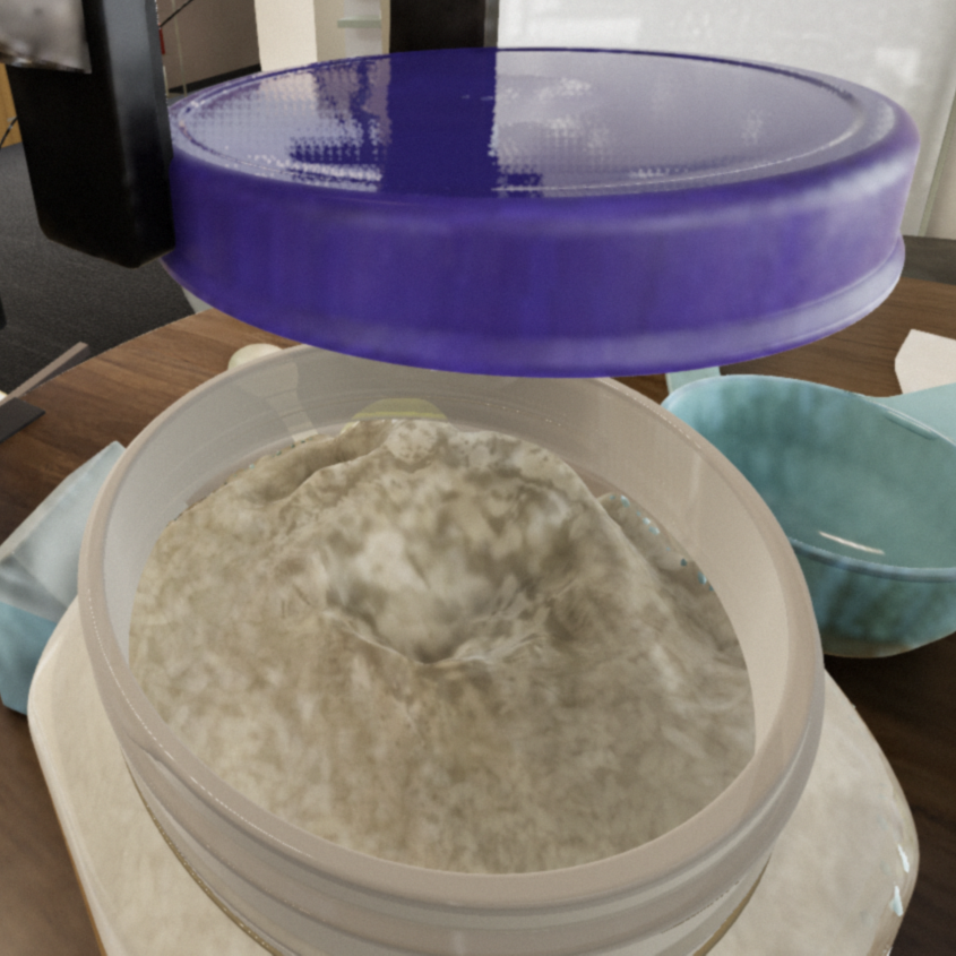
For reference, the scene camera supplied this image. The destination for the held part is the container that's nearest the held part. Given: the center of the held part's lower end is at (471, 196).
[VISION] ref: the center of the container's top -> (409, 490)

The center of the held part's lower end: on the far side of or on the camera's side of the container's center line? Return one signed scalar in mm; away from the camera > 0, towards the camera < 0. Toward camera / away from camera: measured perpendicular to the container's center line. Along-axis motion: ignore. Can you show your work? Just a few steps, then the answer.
Bottom at (471, 196), container at (409, 490)
Gap along the axis ≈ 32.0 mm
Pushed straight on, it lands at (466, 379)
Its miss has a component of 114.6 px away from the camera
Scale that way ≈ 4.22 px/mm
Offset = 114.6 / 4.22 = 27.2 mm
=> 27.2
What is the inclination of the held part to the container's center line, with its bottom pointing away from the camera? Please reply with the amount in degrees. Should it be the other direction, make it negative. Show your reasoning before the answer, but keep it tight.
If it were straight, the held part would be seen about 71° from end-on
It's seen about 71° from end-on
Its upper end leans 71 - 71 = 0°
=> 0
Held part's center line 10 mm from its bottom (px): (473, 130)
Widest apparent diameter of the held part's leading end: 746 px
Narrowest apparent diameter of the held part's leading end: 257 px
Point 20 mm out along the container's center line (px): (407, 362)
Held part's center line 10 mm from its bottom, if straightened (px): (472, 130)
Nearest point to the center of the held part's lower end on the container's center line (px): (406, 273)
